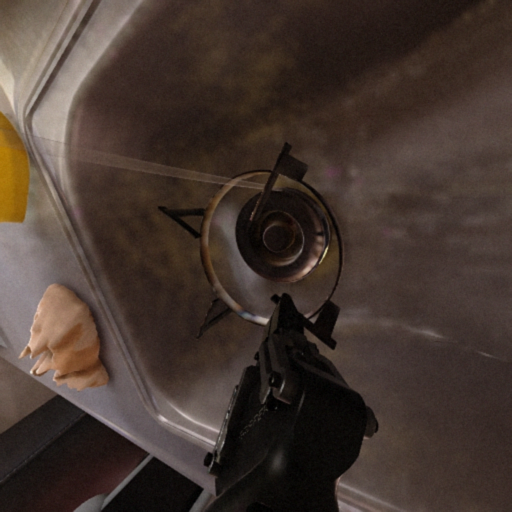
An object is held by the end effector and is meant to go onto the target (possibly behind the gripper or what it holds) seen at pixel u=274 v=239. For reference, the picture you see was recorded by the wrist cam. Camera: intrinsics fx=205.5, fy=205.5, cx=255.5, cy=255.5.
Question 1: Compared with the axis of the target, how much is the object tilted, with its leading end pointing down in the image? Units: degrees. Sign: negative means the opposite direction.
+5

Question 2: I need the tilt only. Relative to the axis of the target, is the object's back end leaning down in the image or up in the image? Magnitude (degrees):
up, 5°

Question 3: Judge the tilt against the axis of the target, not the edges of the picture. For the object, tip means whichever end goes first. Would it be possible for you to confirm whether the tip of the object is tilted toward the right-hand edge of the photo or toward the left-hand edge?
It is tilted toward the right-hand edge.

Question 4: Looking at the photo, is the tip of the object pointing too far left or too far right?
It's pointing too far right.

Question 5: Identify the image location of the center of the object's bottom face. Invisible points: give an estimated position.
(263, 252)

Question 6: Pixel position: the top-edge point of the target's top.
(275, 200)

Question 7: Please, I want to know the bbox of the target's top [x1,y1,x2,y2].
[242, 200, 312, 274]

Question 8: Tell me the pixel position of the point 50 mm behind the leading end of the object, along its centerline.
(240, 261)

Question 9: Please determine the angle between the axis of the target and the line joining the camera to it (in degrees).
27°

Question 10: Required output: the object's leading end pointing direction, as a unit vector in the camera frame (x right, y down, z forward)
[0.50, -0.21, 0.84]

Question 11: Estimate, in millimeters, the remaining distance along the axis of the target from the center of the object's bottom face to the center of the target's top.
Can't tell exactly from this far: roughly 41 to 73 mm. A closer look would help.

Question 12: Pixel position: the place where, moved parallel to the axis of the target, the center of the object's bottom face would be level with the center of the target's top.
(280, 240)

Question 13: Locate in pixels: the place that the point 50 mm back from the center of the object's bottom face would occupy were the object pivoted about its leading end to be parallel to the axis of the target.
(242, 266)
